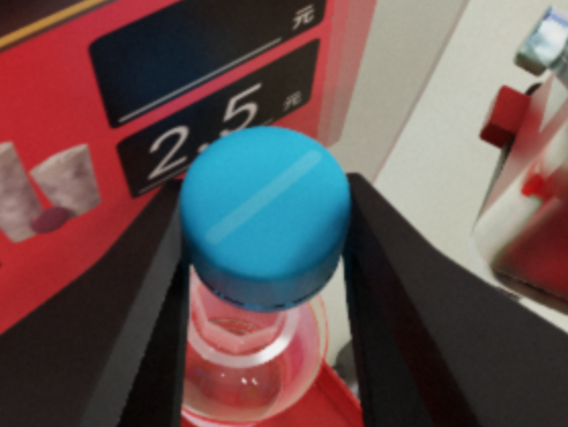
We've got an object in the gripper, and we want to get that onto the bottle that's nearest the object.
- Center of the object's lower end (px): [265, 239]
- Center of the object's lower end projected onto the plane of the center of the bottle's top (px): [254, 281]
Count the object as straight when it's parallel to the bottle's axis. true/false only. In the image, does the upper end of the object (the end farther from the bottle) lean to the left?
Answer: true
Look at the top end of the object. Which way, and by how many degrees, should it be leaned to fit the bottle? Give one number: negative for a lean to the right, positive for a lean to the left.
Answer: -5°
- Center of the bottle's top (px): [242, 293]
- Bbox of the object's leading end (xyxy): [188, 172, 342, 312]
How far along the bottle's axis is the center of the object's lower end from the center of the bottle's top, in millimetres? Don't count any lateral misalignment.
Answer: Unclear when looking along the axis: probably 21 to 38 mm. A look from the side would help.
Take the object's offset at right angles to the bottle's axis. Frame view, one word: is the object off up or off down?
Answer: up
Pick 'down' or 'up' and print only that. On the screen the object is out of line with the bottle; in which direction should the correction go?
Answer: down
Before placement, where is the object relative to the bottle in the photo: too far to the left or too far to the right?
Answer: It's too far to the right.
